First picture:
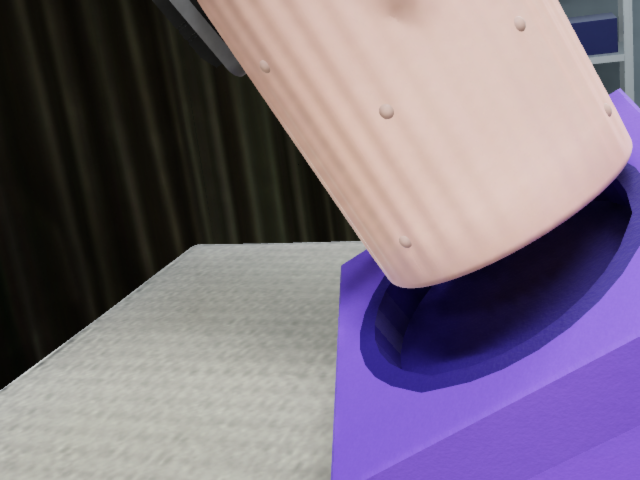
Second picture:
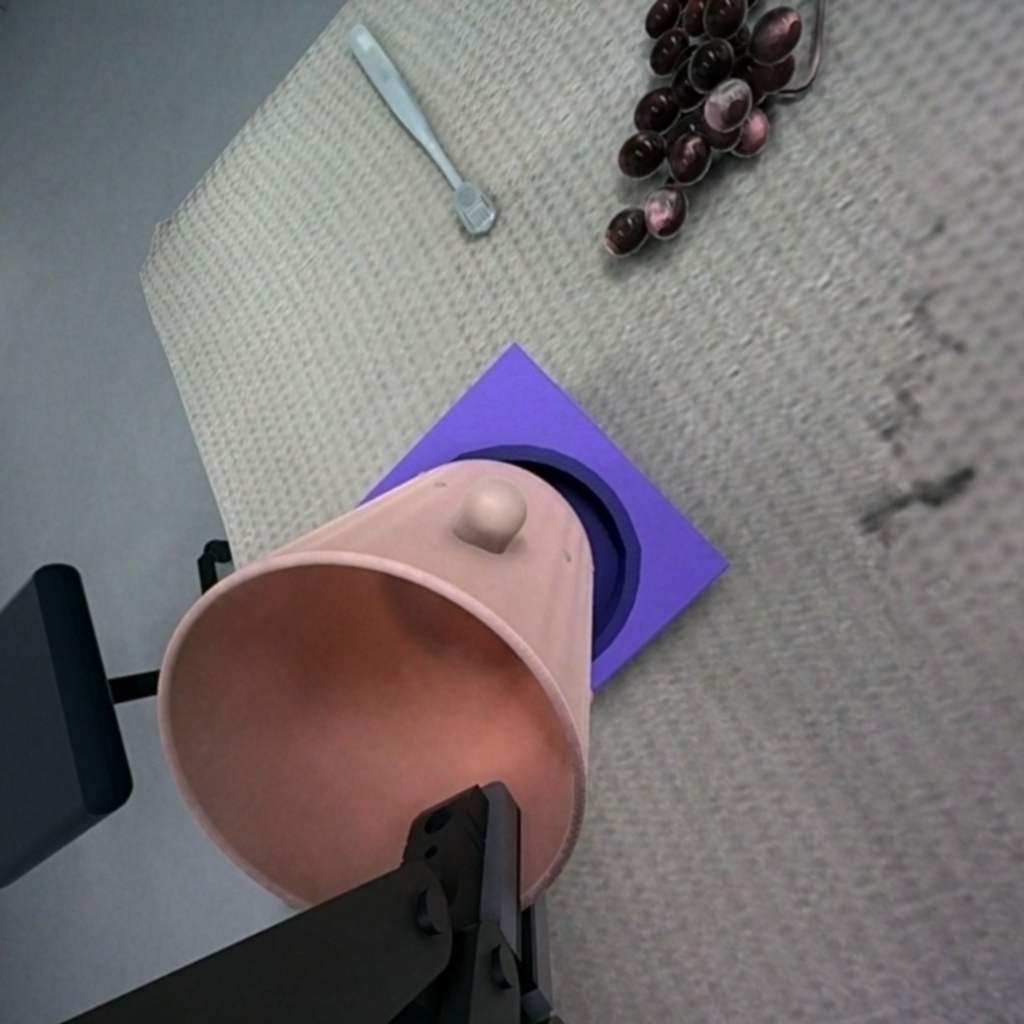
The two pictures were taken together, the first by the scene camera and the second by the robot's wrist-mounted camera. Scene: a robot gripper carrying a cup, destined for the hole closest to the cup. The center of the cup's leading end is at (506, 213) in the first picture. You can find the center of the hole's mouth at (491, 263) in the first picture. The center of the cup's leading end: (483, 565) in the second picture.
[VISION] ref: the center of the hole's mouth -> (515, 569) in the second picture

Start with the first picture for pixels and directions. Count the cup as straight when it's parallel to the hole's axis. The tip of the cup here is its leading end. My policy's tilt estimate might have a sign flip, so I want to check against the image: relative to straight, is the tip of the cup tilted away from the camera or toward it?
The tip is tilted toward the camera.

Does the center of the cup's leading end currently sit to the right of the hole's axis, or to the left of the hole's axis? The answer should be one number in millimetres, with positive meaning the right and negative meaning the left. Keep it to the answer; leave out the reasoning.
11

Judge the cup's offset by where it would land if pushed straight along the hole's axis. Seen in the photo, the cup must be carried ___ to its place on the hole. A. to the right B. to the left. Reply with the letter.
B

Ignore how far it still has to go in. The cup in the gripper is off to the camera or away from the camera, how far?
Away from the camera, 4 mm.

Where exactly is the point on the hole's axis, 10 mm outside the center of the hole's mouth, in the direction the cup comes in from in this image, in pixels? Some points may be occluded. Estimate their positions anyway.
(472, 237)

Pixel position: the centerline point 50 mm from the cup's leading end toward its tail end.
(411, 57)

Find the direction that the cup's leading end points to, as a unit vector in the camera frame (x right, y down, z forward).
[0.54, 0.82, 0.16]

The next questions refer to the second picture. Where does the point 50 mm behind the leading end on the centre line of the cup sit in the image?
(439, 635)

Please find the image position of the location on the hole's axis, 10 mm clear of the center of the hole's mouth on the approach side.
(516, 577)

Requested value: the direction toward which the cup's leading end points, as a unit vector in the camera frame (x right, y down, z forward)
[0.18, -0.27, 0.95]

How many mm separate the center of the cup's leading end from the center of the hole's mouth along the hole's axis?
8 mm

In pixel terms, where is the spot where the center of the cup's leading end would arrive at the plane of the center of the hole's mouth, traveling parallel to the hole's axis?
(484, 559)

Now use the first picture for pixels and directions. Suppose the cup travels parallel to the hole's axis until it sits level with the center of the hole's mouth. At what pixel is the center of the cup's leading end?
(521, 234)

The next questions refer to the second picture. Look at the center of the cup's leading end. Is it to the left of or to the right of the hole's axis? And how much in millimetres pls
left, 11 mm

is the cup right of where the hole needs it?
no

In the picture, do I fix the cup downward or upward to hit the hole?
Fix it downward in the picture.

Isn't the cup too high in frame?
Yes
